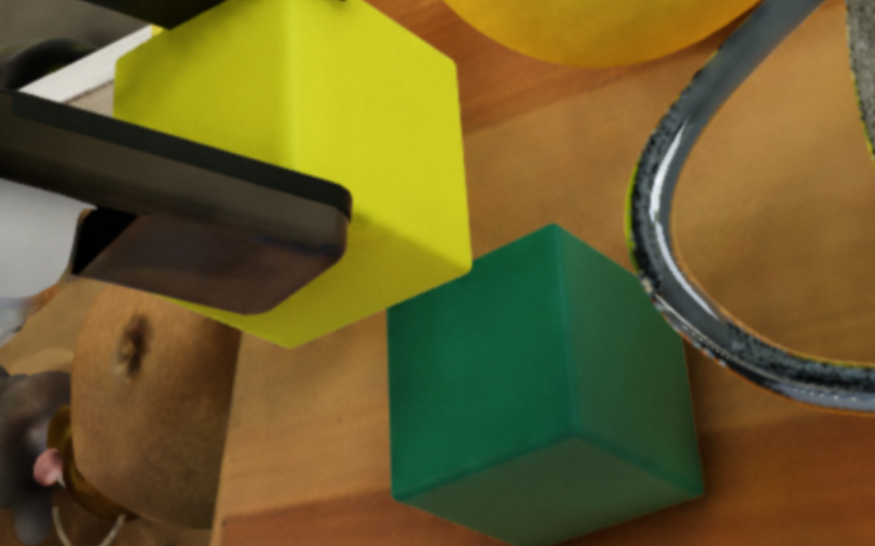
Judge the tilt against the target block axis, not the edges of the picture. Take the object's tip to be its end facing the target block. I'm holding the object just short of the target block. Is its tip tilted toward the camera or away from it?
Away from the camera.
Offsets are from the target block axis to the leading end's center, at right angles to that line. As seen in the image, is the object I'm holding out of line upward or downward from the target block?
upward
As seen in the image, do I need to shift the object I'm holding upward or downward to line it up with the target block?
downward
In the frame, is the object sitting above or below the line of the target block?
Above
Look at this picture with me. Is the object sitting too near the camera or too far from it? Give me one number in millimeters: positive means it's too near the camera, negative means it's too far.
-8.9 mm
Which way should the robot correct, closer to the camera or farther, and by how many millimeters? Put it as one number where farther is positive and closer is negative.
-8.9 mm
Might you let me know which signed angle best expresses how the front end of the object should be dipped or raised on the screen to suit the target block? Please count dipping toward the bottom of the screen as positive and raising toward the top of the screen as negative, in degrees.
+2°
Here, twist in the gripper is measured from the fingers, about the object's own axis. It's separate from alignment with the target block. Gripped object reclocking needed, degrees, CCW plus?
-5°
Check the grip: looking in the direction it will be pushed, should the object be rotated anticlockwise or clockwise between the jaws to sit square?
It should be rotated clockwise between the jaws.
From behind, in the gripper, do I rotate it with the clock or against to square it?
with
